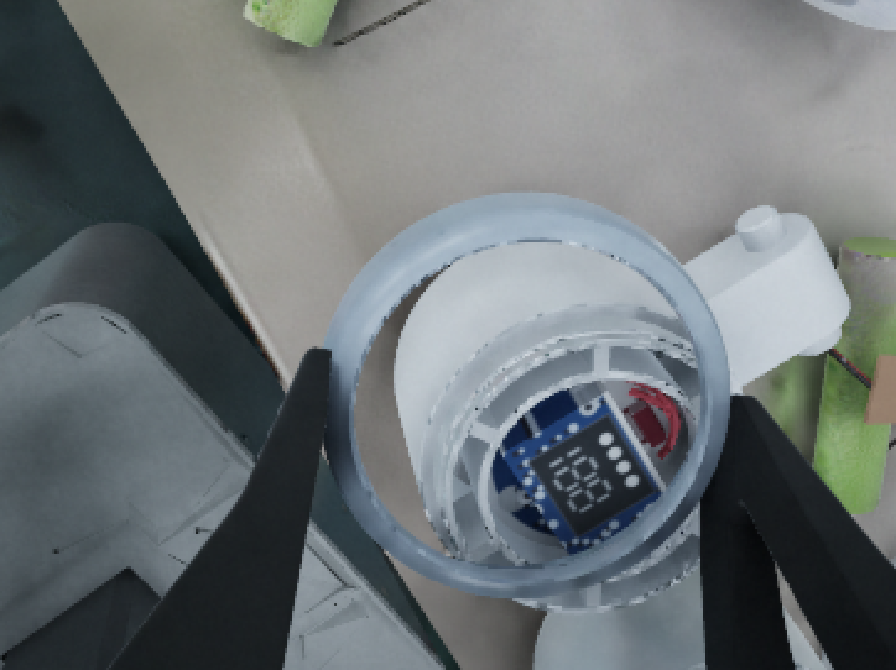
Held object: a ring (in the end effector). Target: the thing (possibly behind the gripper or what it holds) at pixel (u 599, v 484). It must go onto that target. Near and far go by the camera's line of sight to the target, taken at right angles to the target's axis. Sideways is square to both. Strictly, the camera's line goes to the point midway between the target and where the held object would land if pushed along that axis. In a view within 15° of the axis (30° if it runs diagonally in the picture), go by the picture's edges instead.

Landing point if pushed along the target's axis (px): [509, 371]
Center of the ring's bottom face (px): [518, 390]
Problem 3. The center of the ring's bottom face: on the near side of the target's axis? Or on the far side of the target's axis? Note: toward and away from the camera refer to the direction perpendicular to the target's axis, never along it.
Near side
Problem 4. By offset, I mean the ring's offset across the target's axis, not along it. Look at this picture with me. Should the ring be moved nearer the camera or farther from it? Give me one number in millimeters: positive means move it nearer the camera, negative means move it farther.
-26.0 mm
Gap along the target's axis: 6.6 mm
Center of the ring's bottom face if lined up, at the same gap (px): [612, 506]
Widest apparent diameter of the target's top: 315 px
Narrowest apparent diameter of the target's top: 265 px
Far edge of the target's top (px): [658, 597]
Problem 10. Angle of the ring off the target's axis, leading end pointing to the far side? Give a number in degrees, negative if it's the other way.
7.9
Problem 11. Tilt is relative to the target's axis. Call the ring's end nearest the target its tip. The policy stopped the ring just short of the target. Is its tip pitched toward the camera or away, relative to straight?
Its tip is pitched away from the camera.
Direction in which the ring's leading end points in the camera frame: [-0.07, -0.21, 0.98]
